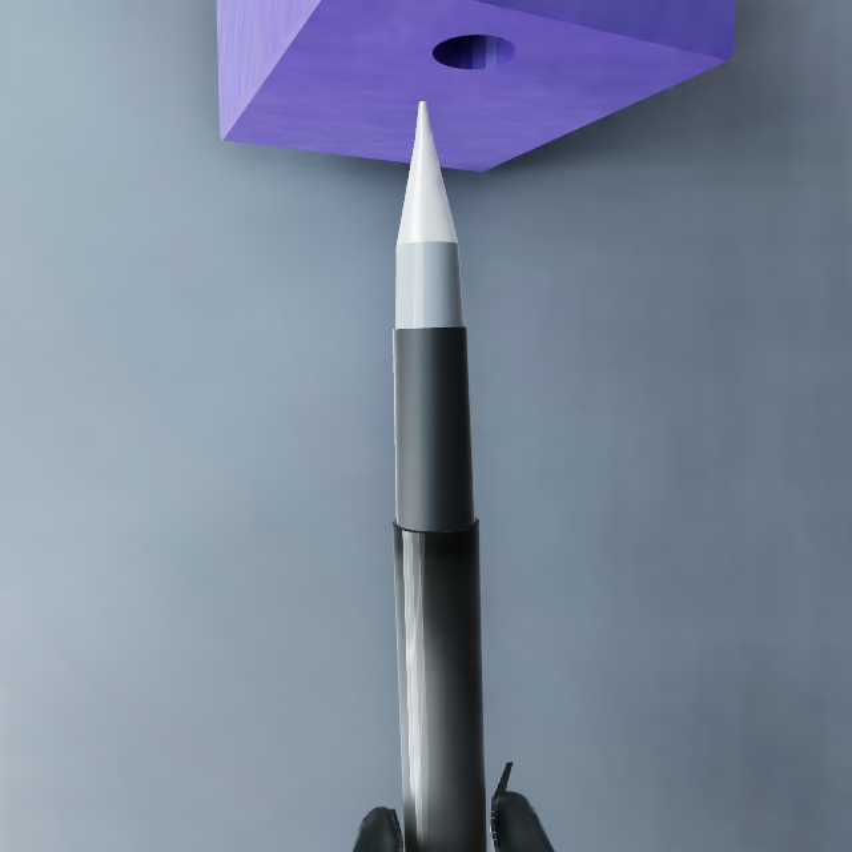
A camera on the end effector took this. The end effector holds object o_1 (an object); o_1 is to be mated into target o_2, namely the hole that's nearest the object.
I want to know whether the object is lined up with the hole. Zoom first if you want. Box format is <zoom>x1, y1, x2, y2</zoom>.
<zoom>200, 0, 670, 470</zoom>
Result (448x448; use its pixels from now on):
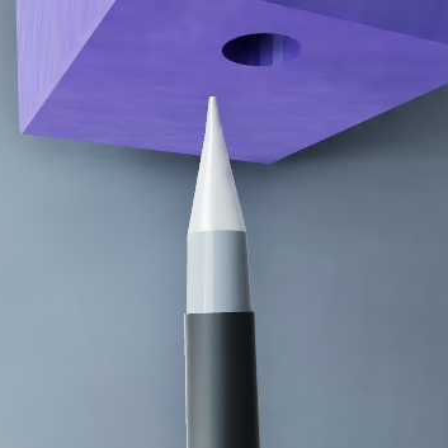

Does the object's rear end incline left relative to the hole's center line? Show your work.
Leading end at (212, 97)
30 mm back along its center line: (221, 364)
If it were straight, that would be at (213, 364)
The difference has a component of 7.3 px right
At about 8.55 px/mm, that's 7.3 / 8.55 = 0.9 mm
Its rear end leans asin(0.9 / 30) = 2° that way, so its leading end points left
Final answer: no

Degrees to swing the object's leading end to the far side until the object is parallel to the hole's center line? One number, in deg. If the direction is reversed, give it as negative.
+1
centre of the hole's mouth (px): (261, 50)
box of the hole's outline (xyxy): [222, 33, 302, 66]
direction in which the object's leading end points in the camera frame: [-0.03, -0.99, -0.12]
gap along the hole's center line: 5.0 mm
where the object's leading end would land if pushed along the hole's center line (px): (212, 51)
